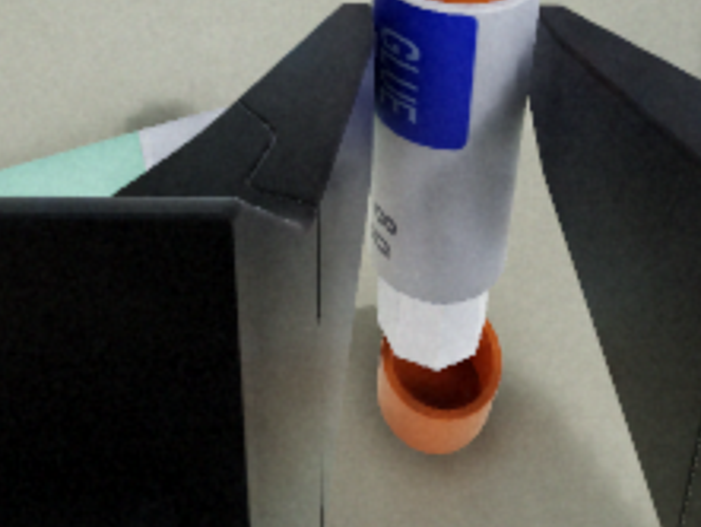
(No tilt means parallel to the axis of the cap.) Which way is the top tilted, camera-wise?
Away from the camera.
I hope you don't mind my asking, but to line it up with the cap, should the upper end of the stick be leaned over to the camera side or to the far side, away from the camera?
Camera side
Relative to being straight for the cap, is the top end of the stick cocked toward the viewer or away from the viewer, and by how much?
Away from the viewer, 14°
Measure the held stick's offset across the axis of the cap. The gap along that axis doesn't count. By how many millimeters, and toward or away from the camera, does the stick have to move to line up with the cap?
4 mm away from the camera.
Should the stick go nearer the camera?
No
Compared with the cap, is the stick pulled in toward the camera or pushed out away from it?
Pulled in
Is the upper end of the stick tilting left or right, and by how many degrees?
Left, 5 degrees
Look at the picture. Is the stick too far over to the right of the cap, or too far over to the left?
left
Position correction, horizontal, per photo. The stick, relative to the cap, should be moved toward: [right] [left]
Right
